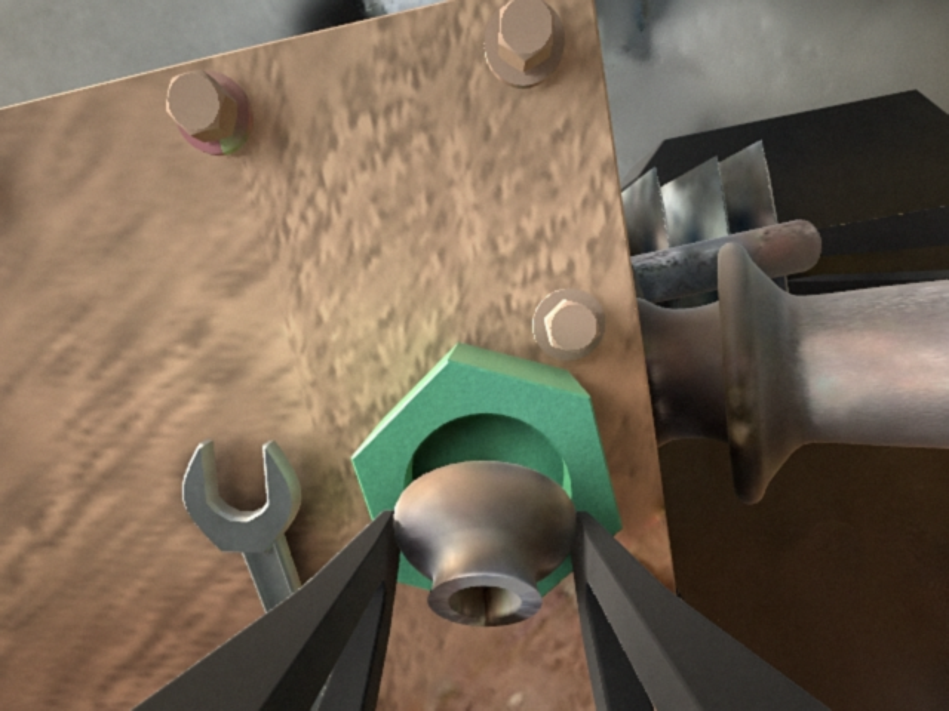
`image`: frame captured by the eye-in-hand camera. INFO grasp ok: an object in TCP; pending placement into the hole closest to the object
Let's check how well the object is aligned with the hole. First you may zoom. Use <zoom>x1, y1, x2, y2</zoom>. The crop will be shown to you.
<zoom>310, 340, 670, 700</zoom>
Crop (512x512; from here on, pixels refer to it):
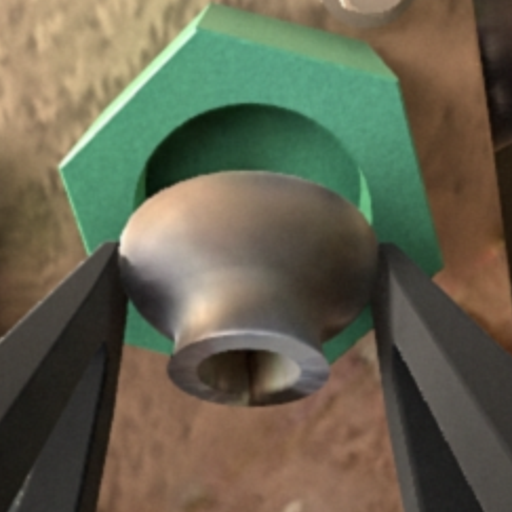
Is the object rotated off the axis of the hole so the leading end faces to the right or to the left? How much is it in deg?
2 degrees left
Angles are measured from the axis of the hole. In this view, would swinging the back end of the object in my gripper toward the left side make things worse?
No
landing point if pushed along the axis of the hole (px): x=249, y=215
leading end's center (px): x=248, y=245
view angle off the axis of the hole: 27 degrees
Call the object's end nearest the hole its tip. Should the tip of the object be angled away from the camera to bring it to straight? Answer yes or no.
yes
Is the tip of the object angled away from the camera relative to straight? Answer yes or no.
no
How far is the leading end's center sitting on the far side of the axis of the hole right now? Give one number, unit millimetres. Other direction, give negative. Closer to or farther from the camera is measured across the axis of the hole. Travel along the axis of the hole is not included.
-0.6
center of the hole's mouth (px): x=251, y=218
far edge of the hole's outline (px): x=247, y=326
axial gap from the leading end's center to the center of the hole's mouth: 10.9 mm
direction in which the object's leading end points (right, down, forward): [0.02, -0.60, 0.80]
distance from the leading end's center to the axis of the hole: 0.6 mm
